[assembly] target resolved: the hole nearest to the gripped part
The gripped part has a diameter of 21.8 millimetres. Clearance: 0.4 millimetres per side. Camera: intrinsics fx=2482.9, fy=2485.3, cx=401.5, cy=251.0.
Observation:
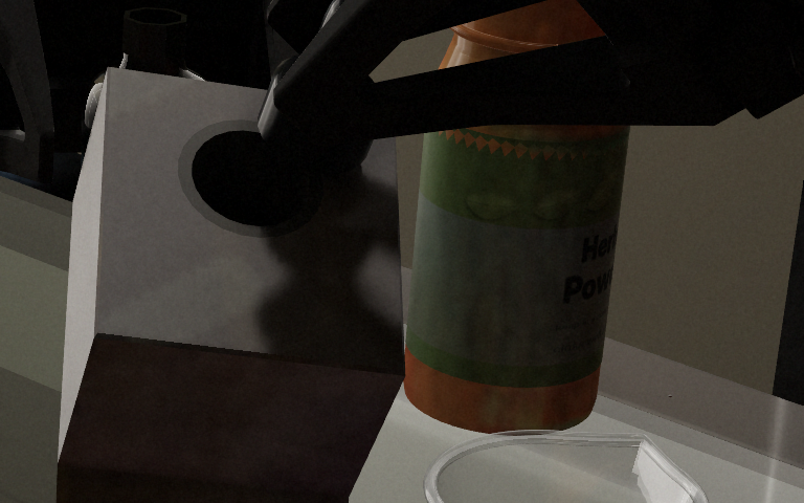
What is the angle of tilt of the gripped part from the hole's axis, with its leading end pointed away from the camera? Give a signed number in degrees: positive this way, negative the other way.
-9

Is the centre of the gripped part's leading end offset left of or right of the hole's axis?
Right

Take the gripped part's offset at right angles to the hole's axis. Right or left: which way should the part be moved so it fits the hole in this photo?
left

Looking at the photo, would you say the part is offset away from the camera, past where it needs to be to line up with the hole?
Yes

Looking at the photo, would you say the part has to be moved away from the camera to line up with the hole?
No

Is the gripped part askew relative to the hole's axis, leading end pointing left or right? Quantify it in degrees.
Left, 1 deg

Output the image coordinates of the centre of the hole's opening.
(251, 177)

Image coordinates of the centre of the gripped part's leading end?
(311, 136)

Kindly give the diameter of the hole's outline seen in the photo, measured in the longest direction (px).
121 px

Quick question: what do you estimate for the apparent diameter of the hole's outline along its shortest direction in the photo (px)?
92 px

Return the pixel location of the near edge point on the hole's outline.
(235, 221)

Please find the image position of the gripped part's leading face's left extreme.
(257, 116)

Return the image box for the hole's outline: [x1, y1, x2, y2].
[191, 130, 309, 226]

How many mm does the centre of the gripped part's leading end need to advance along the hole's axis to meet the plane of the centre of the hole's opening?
5 mm

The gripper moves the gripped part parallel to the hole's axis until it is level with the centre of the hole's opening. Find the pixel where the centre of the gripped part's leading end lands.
(306, 152)
